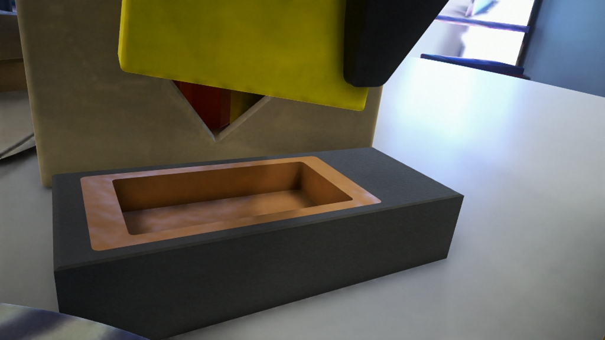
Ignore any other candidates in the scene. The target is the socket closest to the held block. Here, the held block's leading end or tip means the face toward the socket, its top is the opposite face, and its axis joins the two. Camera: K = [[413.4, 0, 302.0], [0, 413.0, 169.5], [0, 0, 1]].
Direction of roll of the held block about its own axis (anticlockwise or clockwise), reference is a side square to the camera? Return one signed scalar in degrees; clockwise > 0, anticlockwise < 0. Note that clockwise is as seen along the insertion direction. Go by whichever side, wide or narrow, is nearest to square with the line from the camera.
-17
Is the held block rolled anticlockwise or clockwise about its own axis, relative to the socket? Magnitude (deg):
6° clockwise
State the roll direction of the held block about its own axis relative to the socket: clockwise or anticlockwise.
Clockwise
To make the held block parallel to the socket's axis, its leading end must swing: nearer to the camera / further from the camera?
Further
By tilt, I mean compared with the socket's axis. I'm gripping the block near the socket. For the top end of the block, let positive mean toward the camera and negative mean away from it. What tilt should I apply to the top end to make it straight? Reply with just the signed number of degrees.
5
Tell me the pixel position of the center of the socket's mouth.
[235, 189]
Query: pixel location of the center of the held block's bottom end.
[241, 85]
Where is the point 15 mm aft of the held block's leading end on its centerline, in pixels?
[252, 26]
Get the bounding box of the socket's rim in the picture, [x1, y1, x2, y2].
[111, 161, 354, 236]
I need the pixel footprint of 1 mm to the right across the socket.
3.4
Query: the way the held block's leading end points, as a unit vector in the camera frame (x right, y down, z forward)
[-0.21, 0.94, 0.26]
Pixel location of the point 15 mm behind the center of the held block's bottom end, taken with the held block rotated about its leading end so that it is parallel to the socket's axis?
[245, 25]
